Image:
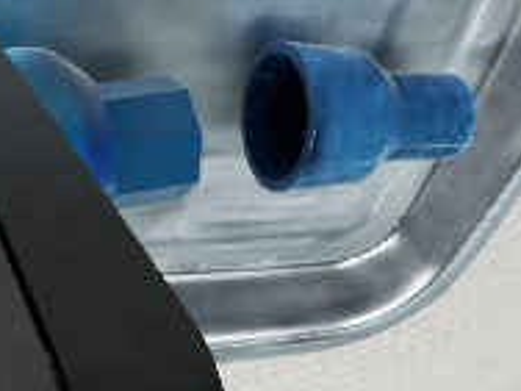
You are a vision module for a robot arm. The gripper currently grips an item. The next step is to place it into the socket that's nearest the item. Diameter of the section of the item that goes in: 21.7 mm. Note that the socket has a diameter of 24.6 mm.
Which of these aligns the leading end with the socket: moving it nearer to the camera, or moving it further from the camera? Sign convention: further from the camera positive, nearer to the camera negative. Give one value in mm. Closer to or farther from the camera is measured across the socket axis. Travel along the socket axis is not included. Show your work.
Leading end at [174, 136], socket at [274, 117]
Gap along the axis ≈ 19.2 mm
Pushed straight in, it lands at [263, 136]
Its miss has a component of 10.7 px further from the camera
Scale that way ≈ 2.46 px/mm
Offset = 10.7 / 2.46 = 4.3 mm
Final answer: -4.3
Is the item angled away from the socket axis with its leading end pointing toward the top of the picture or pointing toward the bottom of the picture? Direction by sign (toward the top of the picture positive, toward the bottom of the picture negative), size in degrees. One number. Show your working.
Leading end at [174, 136]
10 mm back along its center line: [126, 144]
If it were straight, that would be at [125, 136]
The difference has a component of 8.1 px toward the bottom of the picture
At about 5.42 px/mm, that's 8.1 / 5.42 = 1.5 mm
Its rear end leans asin(1.5 / 10) = 9° that way, so its leading end points toward the top of the picture
Final answer: 9
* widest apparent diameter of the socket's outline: 129 px
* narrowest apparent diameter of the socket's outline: 61 px
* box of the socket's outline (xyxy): [245, 52, 306, 181]
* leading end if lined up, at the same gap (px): [184, 116]
